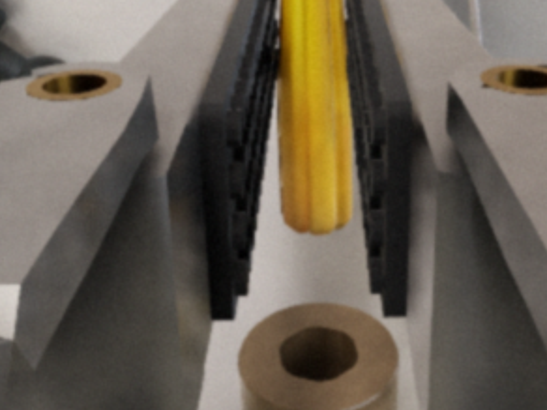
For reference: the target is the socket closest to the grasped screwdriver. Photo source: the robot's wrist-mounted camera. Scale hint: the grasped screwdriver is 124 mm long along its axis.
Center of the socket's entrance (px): [318, 352]
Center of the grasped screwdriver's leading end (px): [316, 224]
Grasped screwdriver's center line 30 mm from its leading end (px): [312, 60]
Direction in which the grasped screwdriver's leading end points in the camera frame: [0.01, 0.95, 0.32]
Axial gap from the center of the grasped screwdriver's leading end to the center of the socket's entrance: 28.8 mm
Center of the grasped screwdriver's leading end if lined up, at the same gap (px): [316, 224]
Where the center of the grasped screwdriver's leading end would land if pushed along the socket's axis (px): [318, 351]
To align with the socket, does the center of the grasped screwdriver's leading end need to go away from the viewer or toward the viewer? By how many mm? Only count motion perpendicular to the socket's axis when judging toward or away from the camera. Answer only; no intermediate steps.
Toward, 0.2 mm
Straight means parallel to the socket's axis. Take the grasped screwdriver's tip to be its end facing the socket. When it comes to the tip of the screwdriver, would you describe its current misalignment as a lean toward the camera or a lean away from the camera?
Toward
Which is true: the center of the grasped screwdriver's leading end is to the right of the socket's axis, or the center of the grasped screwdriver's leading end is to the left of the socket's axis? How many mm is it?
0.0 mm
